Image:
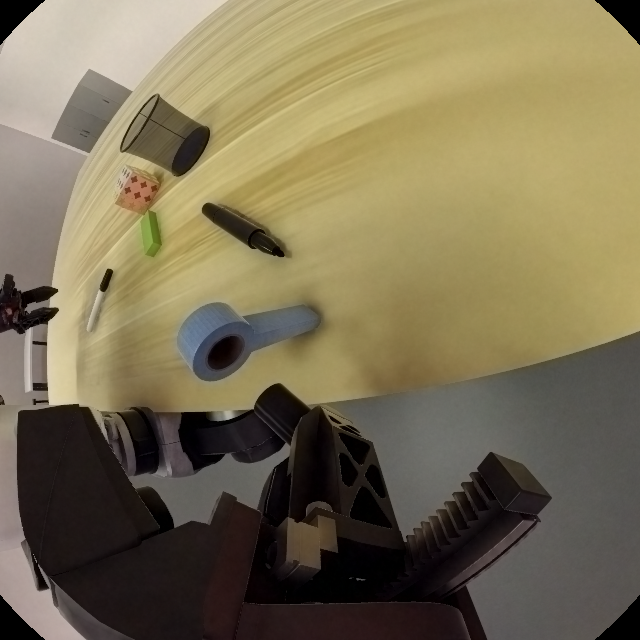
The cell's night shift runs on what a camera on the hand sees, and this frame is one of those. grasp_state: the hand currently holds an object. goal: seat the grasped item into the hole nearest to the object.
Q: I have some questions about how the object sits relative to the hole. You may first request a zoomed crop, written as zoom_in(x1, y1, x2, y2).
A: zoom_in(190, 330, 320, 460)
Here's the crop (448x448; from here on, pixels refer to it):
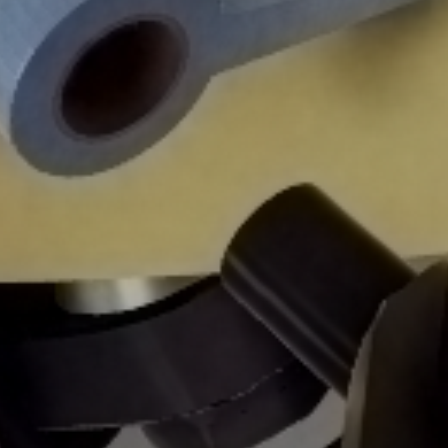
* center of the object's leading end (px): (270, 235)
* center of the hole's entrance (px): (122, 80)
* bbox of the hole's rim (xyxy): [60, 20, 181, 136]
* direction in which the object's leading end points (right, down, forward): [-0.74, -0.50, 0.45]
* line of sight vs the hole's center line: 53°
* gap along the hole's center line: 34 mm
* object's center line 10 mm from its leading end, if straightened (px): (320, 286)
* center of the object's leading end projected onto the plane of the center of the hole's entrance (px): (130, 82)
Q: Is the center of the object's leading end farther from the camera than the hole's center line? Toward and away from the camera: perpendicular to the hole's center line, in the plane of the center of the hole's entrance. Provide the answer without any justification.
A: yes
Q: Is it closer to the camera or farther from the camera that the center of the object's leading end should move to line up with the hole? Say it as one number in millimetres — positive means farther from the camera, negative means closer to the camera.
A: -2
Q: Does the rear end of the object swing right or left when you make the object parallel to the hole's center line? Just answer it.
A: left
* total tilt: 3°
